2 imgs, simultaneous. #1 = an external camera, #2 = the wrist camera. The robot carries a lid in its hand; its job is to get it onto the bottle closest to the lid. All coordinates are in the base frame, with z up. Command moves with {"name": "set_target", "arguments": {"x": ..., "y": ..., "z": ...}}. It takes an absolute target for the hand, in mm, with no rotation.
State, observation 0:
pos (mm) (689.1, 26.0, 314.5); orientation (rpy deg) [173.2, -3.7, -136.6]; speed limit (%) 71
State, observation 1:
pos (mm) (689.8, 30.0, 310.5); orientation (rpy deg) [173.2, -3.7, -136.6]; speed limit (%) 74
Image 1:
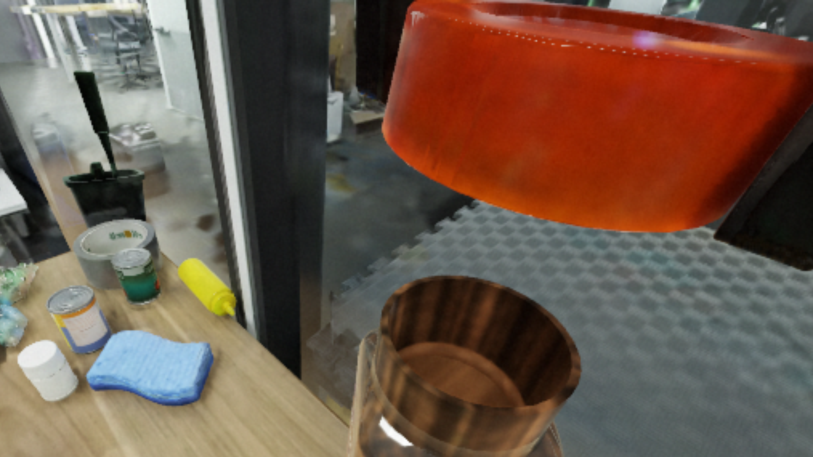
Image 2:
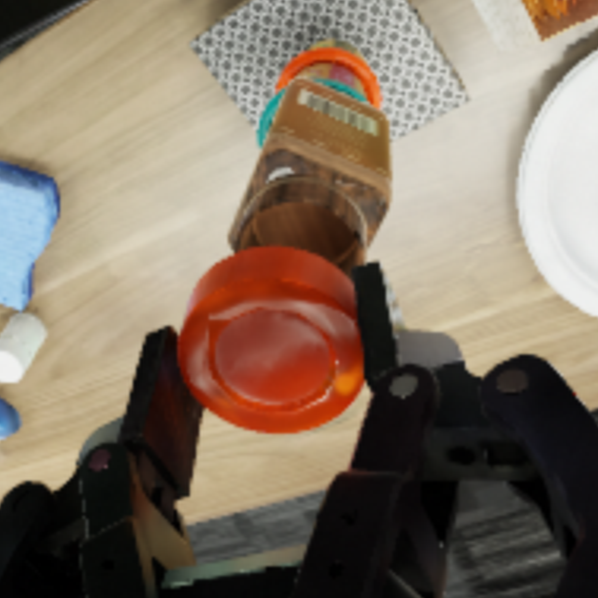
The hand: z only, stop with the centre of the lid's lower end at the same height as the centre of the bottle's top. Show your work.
Now at (689.8, 30.0, 310.5)
Move by (0.0, 0.0, -35.6)
x: 689.8 + 0.0 = 689.8
y: 30.0 + 0.0 = 30.0
z: 310.5 - 35.6 = 274.9
Answer: {"name": "set_target", "arguments": {"x": 689.8, "y": 30.0, "z": 274.9}}
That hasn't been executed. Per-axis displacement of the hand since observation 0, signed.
(0.7, 4.0, -4.0)
